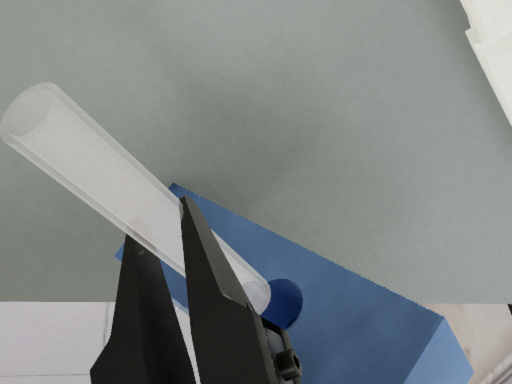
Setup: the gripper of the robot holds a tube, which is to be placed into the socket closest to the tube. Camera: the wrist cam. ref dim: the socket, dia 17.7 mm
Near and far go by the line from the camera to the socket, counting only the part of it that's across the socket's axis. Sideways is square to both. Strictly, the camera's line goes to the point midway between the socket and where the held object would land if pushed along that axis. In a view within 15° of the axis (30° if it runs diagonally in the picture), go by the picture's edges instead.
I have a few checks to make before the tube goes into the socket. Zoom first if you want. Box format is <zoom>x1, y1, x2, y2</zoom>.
<zoom>200, 240, 340, 380</zoom>
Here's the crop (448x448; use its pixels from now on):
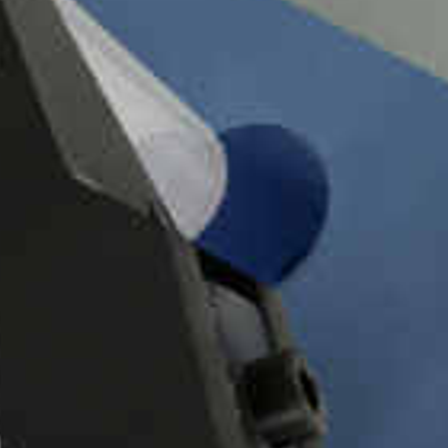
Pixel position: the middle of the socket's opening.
x=240, y=209
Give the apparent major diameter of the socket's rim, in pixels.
192 px
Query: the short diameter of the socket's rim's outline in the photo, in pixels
155 px
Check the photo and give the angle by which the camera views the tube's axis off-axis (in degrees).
34 degrees
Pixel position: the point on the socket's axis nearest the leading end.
x=185, y=153
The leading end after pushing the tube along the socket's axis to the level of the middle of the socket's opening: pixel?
x=216, y=238
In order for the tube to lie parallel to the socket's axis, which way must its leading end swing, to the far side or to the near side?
Near side
